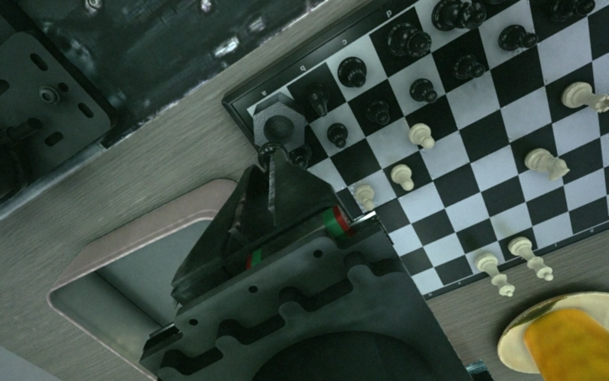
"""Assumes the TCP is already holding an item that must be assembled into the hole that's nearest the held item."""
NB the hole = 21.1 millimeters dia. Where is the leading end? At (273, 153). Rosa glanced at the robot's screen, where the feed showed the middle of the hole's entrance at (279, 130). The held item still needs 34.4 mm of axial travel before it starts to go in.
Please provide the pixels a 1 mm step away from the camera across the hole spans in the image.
1.4

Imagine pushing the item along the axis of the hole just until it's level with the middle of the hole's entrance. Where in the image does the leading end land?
(276, 132)

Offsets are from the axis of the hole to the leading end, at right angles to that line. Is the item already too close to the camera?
No

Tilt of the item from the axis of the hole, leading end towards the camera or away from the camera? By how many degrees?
8.3° towards

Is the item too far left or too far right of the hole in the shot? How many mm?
Left, 1.9 mm

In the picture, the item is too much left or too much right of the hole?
Too much left
